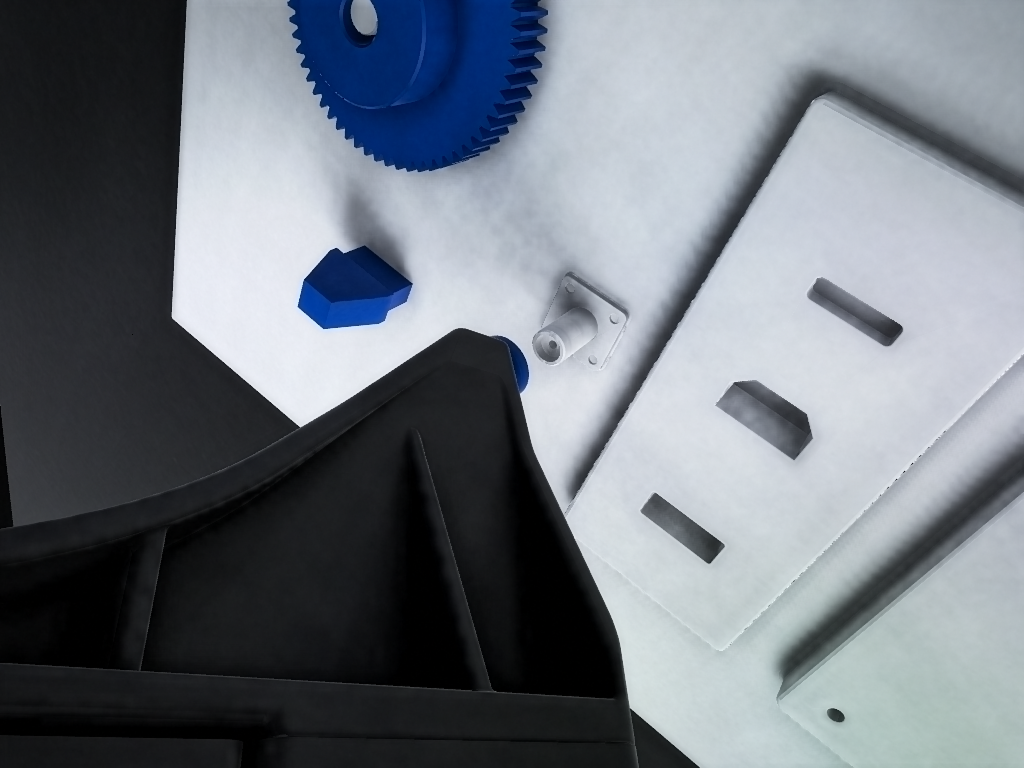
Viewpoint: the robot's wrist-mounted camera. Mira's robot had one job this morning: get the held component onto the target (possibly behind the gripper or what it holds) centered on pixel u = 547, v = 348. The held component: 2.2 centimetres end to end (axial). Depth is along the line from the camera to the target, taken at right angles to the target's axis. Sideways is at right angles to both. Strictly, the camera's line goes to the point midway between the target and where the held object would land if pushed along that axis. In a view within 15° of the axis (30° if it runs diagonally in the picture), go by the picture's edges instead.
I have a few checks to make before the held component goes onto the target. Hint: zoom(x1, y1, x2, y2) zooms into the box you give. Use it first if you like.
zoom(450, 290, 600, 440)
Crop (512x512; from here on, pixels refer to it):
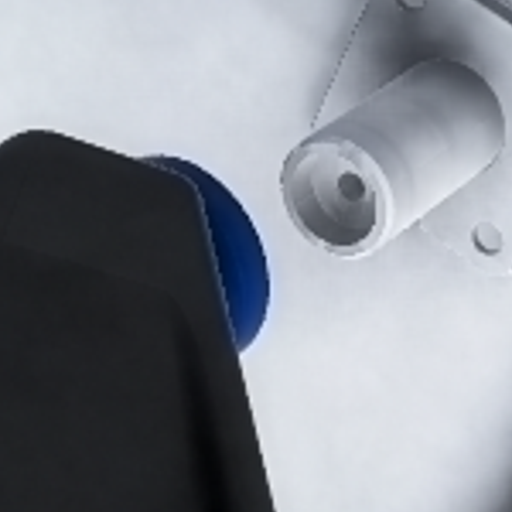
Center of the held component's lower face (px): [182, 259]
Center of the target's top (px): [333, 199]
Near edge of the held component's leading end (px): [251, 210]
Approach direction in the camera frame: [0.55, -0.40, 0.73]
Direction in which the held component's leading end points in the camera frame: [0.59, -0.34, 0.73]
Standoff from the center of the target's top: 5.0 mm
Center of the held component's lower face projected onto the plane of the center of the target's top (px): [225, 229]
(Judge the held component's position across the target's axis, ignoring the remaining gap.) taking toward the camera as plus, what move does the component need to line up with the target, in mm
+8.9 mm
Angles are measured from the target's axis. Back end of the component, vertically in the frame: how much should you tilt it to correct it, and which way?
4°, down
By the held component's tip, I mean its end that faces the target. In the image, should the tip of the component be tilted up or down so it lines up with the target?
up
